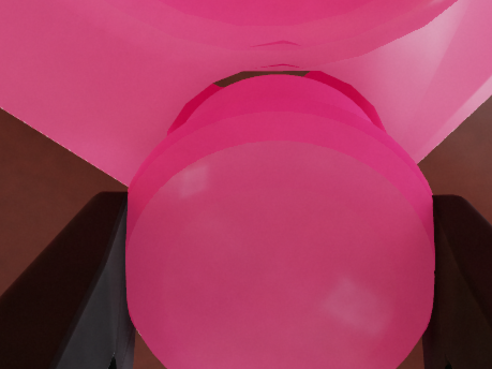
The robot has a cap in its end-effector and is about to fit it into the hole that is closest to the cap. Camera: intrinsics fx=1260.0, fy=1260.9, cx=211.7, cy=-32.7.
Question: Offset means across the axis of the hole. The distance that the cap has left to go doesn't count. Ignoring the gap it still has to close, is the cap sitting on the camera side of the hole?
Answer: Yes

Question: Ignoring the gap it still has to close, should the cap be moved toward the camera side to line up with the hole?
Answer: No

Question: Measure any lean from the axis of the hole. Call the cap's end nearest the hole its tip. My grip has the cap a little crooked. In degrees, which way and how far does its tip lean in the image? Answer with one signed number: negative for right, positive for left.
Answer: -4.2°

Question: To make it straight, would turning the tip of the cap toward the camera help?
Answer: Yes
